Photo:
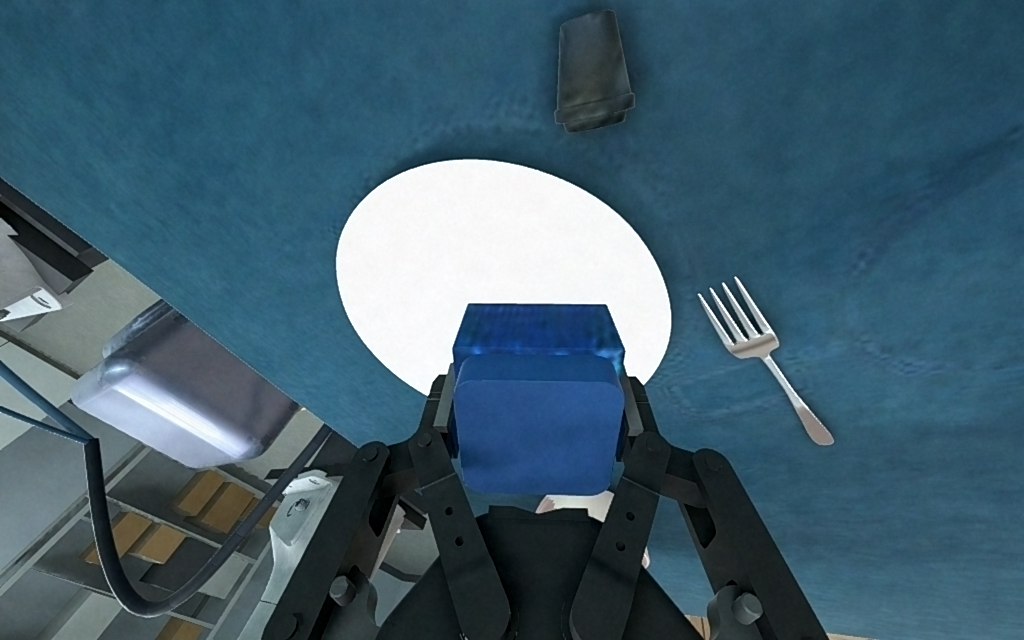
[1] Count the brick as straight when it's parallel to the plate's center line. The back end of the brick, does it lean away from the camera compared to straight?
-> No

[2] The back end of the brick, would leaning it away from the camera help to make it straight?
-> Yes

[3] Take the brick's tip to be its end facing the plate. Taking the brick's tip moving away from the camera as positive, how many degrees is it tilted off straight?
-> 15°

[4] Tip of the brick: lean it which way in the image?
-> Right

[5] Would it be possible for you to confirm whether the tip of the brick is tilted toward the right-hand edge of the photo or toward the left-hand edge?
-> It is tilted toward the left-hand edge.

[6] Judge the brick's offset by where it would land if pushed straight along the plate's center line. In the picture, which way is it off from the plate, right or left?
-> right

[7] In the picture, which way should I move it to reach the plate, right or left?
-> left

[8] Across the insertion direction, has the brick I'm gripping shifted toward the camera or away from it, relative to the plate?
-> It has shifted toward the camera.

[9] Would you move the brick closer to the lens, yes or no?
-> No
